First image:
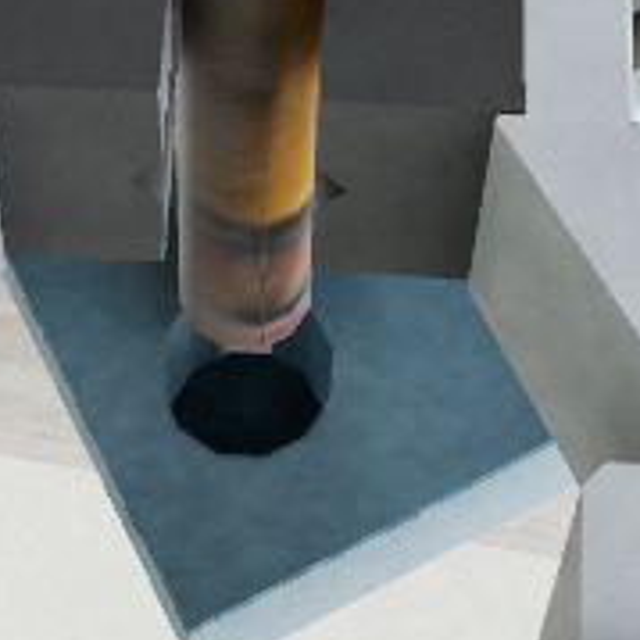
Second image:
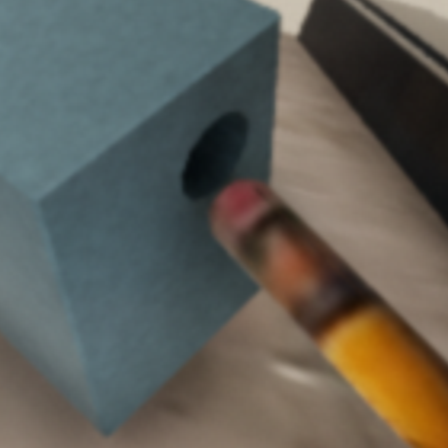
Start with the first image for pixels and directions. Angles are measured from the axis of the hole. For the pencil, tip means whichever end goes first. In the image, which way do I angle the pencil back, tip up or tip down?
Tip up
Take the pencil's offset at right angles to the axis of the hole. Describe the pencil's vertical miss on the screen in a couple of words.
Too far up
